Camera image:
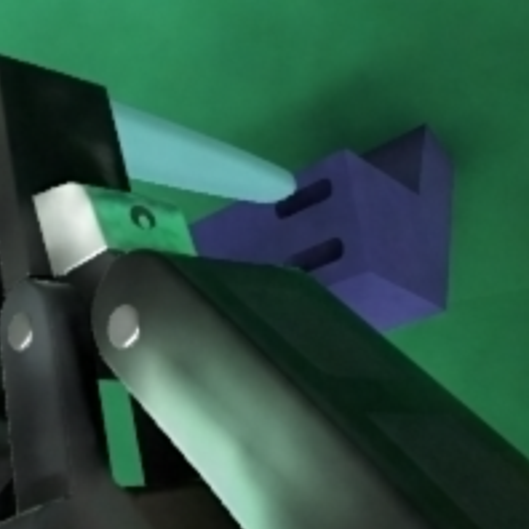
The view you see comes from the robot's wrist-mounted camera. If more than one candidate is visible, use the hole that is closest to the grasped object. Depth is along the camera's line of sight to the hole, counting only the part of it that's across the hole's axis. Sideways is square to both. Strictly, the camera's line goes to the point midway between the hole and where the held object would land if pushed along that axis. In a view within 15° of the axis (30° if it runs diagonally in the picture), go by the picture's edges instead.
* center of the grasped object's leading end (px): (289, 191)
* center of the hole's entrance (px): (303, 198)
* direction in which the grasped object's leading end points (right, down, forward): [0.78, 0.21, 0.59]
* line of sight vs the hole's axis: 42 degrees
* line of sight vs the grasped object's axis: 42 degrees
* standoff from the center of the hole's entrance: 4 mm
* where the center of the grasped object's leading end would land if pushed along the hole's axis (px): (300, 197)
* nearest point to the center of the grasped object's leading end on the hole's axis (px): (291, 192)

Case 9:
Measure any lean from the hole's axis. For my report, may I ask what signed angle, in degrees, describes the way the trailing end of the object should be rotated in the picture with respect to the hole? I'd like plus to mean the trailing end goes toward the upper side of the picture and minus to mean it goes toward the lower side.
+9°
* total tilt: 9 degrees
